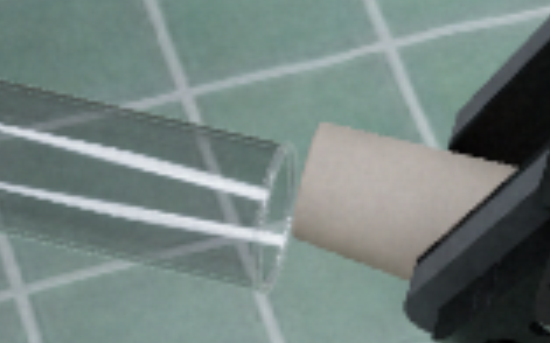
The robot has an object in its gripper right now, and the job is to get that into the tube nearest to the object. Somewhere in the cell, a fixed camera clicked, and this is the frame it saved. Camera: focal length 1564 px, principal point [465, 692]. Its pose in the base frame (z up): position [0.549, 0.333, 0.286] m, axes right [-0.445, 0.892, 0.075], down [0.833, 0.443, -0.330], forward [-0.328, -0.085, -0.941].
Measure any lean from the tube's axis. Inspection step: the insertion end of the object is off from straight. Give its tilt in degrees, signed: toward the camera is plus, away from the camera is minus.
6.0°

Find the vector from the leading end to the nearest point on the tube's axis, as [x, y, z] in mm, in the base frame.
[6.4, 1.6, -0.7]

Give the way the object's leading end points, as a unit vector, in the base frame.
[0.24, -0.96, 0.11]

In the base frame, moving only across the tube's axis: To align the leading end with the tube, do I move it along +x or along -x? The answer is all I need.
+x

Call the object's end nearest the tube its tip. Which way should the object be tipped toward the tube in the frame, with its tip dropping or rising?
dropping

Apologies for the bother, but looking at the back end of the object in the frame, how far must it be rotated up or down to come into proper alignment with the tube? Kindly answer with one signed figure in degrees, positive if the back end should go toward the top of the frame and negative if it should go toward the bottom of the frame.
+4.2°

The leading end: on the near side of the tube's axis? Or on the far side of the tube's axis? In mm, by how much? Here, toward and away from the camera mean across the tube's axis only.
Unclear from this view: probably between 5.0 mm to the near side and 5.0 mm to the far side. I'd look again from closer, or from another side.

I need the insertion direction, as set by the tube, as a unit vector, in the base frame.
[0.24, -0.97, -0.01]

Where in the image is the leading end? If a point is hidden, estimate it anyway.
[305, 179]

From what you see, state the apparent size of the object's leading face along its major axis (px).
121

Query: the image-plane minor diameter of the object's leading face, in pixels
9

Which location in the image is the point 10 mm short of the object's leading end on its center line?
[377, 201]

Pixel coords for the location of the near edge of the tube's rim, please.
[267, 218]

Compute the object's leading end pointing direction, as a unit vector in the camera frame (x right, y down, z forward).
[-0.96, -0.26, -0.11]

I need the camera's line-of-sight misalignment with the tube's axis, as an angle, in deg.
79.1

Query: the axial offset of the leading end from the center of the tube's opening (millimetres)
1.7

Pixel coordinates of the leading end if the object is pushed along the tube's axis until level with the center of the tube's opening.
[292, 176]
